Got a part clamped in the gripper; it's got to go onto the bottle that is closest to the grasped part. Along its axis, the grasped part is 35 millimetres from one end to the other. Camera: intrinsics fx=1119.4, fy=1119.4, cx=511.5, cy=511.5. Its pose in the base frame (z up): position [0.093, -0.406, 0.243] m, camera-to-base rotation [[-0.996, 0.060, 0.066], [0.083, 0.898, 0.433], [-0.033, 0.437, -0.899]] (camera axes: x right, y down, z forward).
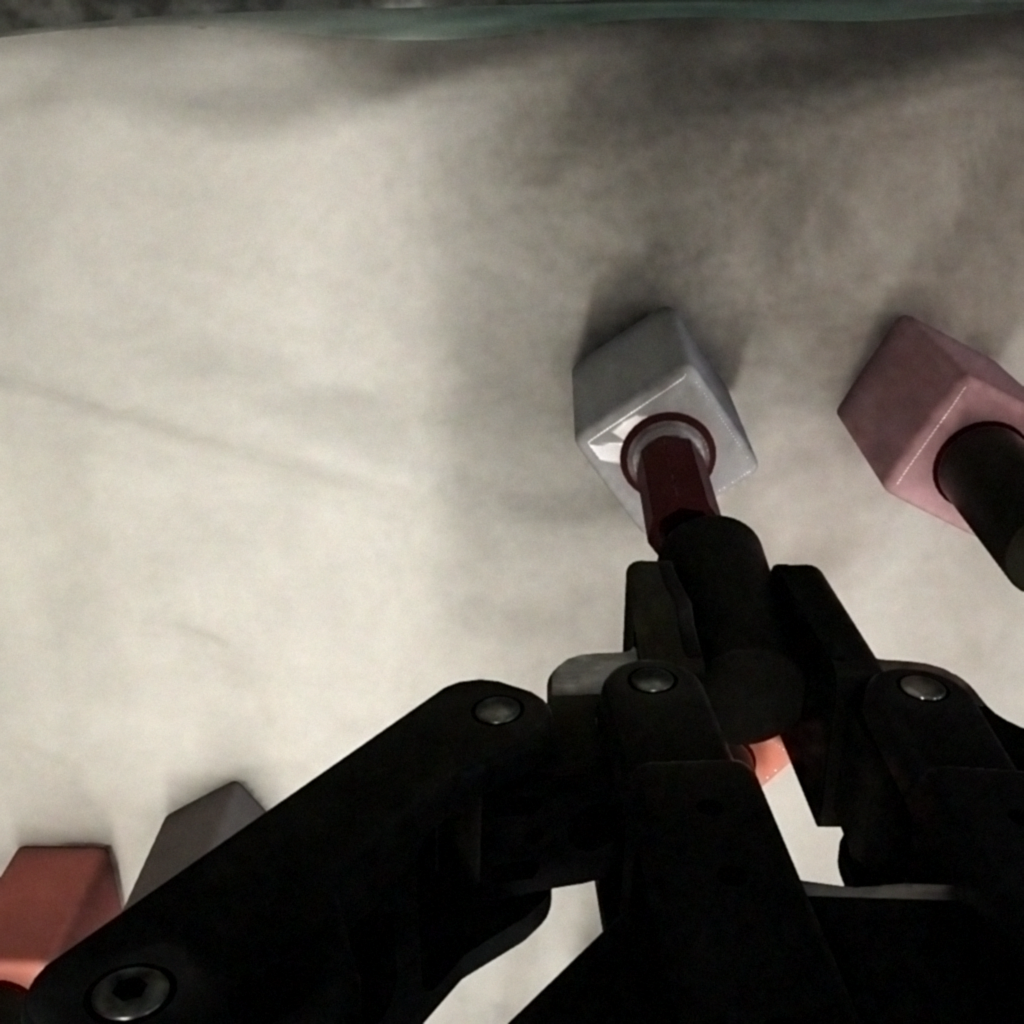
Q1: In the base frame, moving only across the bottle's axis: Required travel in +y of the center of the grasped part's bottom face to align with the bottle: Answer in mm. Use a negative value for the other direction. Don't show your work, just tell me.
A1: -1.2
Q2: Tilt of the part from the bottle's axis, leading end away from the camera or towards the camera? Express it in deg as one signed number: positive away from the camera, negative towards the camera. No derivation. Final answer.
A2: -4
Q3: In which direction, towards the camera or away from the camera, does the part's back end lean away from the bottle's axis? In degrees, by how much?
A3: away, 4 deg
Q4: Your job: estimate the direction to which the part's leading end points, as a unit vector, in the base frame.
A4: [0.01, -0.07, -1.00]
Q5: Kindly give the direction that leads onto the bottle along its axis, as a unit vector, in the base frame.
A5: [0.00, 0.00, -1.00]
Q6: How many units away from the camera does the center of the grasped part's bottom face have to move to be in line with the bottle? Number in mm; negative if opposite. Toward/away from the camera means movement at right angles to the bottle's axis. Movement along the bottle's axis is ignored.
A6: -1.8
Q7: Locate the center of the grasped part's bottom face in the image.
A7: [710, 559]
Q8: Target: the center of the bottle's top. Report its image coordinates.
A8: [685, 533]
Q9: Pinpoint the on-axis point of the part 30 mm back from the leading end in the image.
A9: [739, 677]
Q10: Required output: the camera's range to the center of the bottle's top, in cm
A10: 18.7 cm
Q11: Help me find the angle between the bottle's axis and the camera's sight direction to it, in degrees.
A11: 28 deg
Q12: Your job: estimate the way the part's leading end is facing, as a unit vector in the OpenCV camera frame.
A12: [0.02, -0.50, 0.87]
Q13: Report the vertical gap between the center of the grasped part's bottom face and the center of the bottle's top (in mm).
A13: 7.2 mm
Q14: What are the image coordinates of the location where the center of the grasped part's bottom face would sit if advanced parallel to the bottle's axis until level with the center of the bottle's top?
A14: [704, 539]
